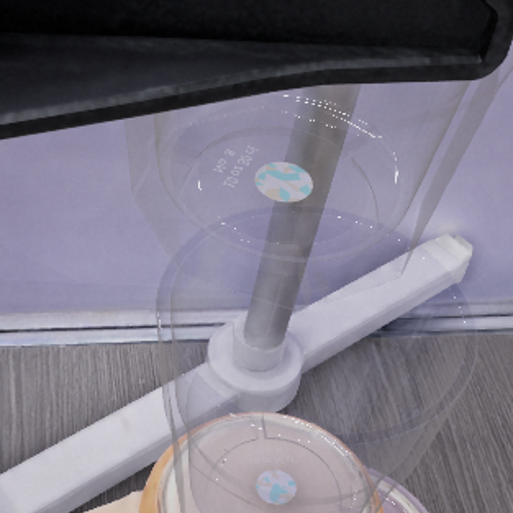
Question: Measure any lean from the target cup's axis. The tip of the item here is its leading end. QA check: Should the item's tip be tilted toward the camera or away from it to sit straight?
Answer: The tip should be tilted 2.9° toward the camera.
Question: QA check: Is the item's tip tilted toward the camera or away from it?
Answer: The tip is tilted 2.9° away from the camera.
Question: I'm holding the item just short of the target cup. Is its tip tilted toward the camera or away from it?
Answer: Away from the camera.
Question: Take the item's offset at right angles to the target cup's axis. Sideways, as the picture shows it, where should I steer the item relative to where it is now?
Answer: Further right
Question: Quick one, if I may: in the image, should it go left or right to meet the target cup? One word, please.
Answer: right
